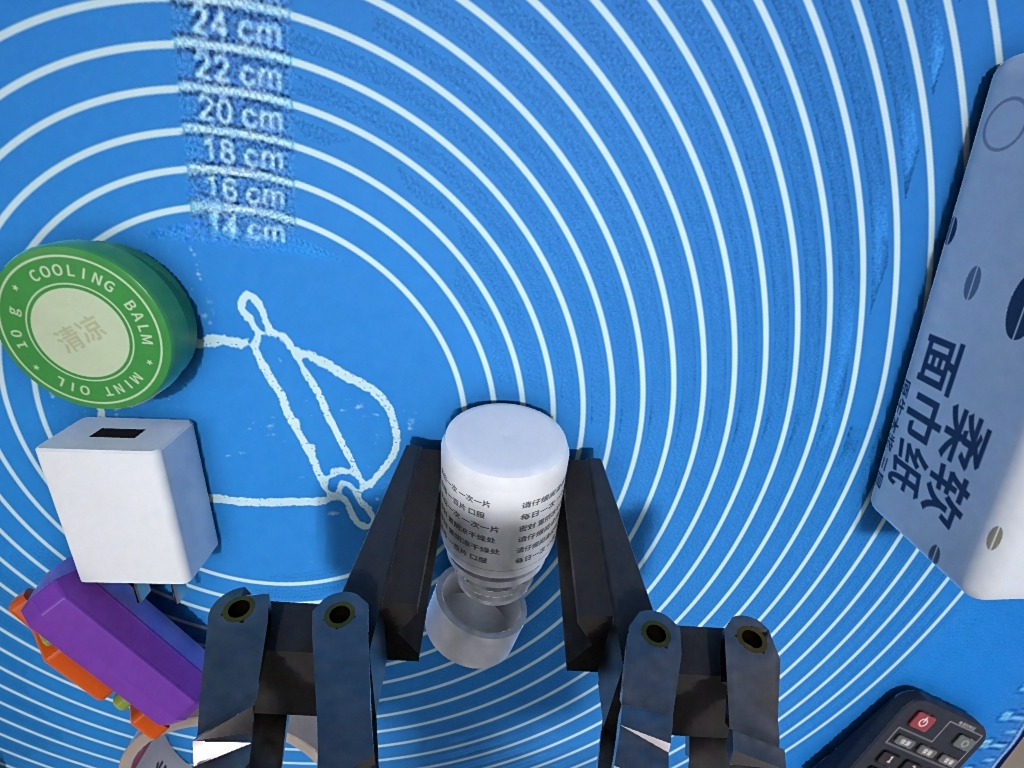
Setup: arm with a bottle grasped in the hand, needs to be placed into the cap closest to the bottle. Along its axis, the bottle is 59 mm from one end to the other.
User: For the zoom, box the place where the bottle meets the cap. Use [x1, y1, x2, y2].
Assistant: [380, 430, 680, 730]
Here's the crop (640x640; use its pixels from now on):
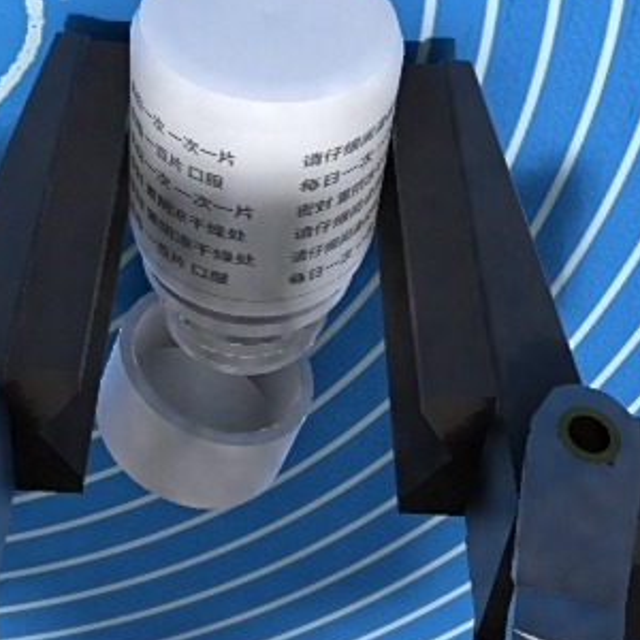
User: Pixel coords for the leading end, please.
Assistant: (243,306)
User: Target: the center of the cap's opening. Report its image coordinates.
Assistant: (218,356)
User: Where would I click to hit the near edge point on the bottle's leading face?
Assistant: (219,372)
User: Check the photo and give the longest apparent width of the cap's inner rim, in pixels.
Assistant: 178 px
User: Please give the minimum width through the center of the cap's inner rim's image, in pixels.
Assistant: 128 px
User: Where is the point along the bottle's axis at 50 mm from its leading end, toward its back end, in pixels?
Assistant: (265,61)
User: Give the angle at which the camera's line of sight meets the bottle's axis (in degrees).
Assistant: 39°
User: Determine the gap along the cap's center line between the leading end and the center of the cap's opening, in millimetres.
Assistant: 6.7 mm
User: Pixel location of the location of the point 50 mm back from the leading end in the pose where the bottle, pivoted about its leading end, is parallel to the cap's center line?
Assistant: (356,45)
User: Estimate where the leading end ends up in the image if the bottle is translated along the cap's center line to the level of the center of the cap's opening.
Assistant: (230,337)
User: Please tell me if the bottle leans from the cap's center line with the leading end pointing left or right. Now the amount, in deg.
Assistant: right, 12°
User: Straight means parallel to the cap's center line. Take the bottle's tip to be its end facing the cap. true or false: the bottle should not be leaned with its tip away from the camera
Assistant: true
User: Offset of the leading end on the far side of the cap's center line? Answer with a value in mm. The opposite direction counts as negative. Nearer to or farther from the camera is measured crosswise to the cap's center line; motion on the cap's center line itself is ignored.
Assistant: 4.8
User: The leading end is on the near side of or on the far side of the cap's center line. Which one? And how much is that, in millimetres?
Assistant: far side, 4.8 mm
